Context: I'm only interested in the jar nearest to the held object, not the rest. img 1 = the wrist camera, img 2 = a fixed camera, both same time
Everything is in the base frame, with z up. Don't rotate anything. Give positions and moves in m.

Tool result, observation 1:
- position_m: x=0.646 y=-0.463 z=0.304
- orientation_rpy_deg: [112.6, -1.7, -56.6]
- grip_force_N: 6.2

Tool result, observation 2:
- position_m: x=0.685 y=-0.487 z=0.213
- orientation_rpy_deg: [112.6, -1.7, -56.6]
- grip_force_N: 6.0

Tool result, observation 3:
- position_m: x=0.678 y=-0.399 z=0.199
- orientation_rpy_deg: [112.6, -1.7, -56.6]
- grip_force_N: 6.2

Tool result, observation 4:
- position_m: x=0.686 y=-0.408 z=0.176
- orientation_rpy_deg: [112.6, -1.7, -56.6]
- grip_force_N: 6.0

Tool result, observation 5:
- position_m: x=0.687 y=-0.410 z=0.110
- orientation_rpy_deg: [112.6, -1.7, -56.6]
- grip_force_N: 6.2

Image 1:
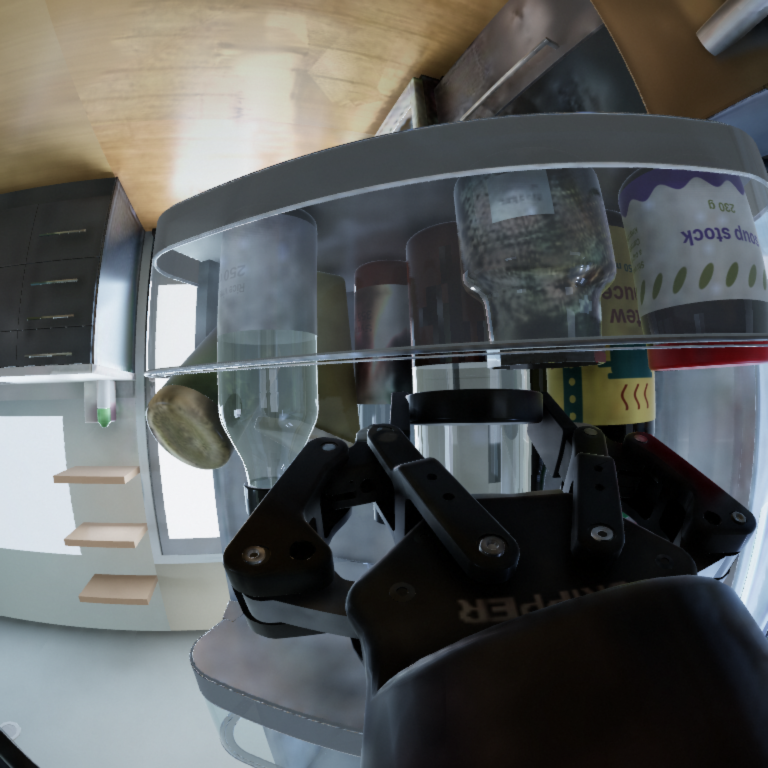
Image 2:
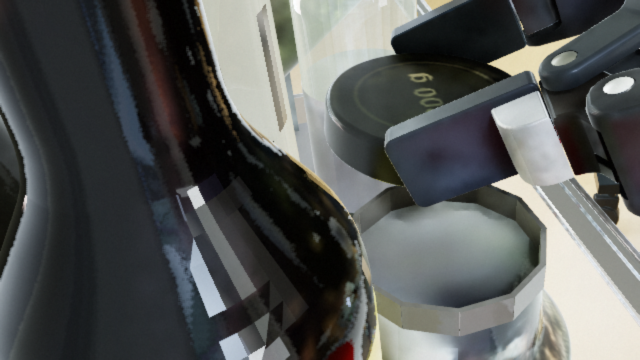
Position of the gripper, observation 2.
x=0.685 y=-0.487 z=0.213
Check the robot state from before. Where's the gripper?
x=0.687 y=-0.410 z=0.110
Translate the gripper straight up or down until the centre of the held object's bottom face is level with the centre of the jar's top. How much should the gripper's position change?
x=0.000 y=0.000 z=-0.012
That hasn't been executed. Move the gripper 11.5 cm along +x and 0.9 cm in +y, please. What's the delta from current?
x=0.115 y=0.009 z=0.000
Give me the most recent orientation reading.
[112.6, -1.7, -56.6]
